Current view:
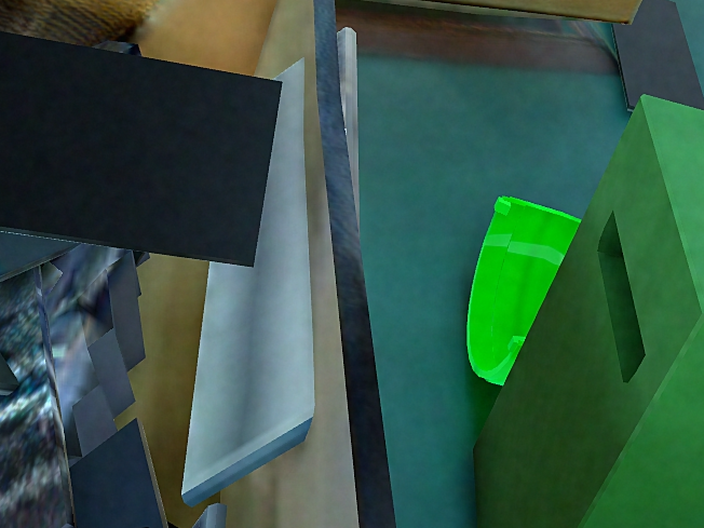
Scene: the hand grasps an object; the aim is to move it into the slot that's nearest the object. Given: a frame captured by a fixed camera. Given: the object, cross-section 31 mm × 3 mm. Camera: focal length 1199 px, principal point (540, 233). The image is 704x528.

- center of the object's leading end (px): (268, 173)
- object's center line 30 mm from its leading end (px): (51, 138)
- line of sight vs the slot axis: 70 deg
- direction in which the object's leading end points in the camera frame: [0.96, 0.15, 0.23]
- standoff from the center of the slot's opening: 0.059 m
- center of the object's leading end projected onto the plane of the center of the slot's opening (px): (637, 259)
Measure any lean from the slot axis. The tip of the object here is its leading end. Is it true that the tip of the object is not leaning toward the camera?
No
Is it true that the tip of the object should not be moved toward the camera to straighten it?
Yes
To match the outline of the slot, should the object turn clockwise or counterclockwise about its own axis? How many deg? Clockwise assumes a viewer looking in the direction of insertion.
counterclockwise, 23 deg
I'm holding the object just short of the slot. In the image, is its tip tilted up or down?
Up
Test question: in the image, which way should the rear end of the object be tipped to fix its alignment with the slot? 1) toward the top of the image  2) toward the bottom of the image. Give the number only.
1
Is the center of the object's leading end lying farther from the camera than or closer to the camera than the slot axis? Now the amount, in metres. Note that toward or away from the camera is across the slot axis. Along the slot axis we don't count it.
closer, 0.005 m
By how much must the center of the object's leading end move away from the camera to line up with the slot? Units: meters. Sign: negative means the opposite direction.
+0.005
